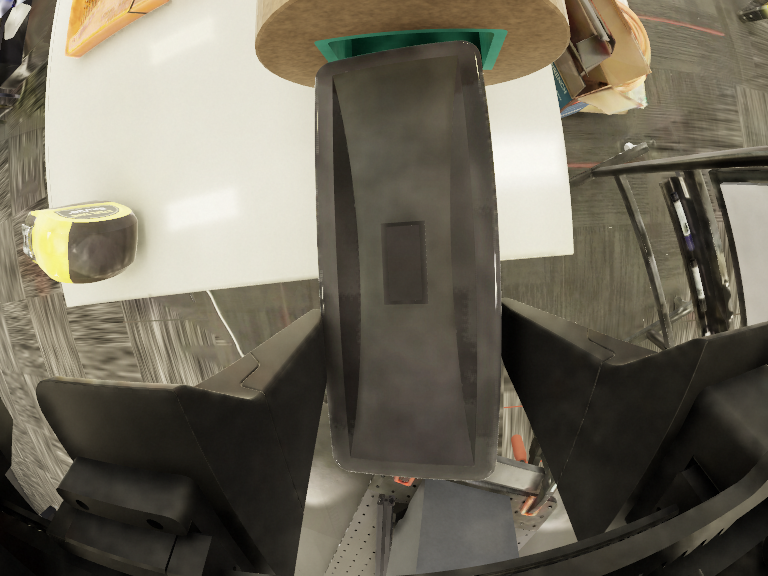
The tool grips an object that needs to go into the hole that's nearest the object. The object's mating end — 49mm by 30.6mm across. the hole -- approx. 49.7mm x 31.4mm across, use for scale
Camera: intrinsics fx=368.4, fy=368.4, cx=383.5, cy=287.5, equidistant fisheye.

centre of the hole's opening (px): [413, 53]
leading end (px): [404, 70]
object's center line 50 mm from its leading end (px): [414, 223]
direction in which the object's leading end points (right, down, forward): [-0.05, -1.00, -0.06]
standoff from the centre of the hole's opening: 7.1 mm
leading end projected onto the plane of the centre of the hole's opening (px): [403, 51]
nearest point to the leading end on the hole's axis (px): [415, 72]
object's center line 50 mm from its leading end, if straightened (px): [413, 223]

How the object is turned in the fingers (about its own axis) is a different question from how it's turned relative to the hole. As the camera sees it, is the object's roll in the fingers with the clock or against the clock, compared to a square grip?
against the clock

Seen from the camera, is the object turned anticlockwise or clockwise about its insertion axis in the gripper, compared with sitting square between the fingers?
Anticlockwise

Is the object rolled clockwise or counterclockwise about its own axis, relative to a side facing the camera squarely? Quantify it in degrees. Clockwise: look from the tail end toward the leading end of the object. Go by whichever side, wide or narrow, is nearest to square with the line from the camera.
counterclockwise, 10°

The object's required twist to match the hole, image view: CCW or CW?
CW

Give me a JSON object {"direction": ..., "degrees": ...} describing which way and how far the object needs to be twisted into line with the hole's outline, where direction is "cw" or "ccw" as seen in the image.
{"direction": "cw", "degrees": 8}

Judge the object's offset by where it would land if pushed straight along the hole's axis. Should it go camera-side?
No.

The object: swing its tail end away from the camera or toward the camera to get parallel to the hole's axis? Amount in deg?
away, 10°

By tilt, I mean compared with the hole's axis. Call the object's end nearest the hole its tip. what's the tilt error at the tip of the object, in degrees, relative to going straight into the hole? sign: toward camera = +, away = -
-10°
